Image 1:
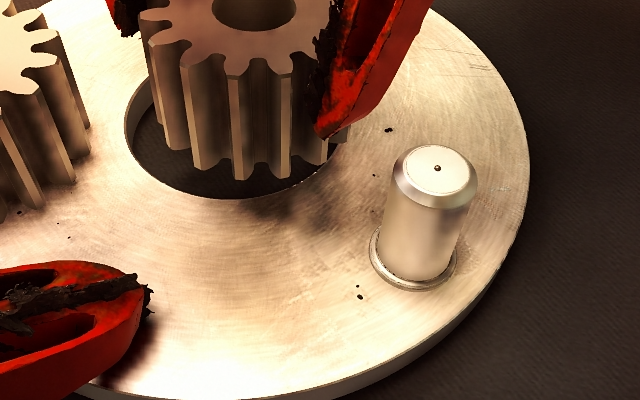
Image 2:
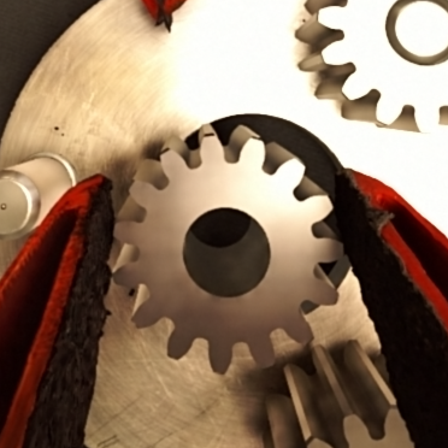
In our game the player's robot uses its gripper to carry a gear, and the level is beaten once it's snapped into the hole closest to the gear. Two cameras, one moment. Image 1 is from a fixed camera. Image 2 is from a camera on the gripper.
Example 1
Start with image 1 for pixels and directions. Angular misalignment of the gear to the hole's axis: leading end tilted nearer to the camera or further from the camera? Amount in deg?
3° nearer
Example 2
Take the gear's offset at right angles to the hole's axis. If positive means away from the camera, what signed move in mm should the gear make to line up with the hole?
+8.0 mm
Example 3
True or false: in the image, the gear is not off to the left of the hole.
True
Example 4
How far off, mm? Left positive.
-4.9 mm
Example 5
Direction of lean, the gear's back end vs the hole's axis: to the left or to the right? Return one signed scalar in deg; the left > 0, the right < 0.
-1
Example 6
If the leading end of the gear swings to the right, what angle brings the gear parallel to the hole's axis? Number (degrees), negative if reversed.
1
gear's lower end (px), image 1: [257, 110]
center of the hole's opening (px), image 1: [236, 114]
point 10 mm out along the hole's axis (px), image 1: [233, 81]
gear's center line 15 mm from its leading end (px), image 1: [255, 53]
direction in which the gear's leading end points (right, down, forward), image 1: [-0.05, 0.66, 0.75]
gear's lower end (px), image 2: [218, 213]
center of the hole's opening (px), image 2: [254, 216]
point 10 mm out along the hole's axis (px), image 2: [258, 226]
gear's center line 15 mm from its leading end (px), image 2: [222, 233]
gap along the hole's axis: 8.3 mm
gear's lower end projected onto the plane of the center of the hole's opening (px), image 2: [217, 206]
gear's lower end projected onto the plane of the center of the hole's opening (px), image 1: [258, 137]
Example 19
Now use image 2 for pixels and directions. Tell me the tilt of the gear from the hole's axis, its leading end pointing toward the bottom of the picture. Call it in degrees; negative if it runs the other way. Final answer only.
-2
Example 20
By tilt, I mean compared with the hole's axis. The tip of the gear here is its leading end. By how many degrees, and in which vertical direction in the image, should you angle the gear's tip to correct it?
2° down
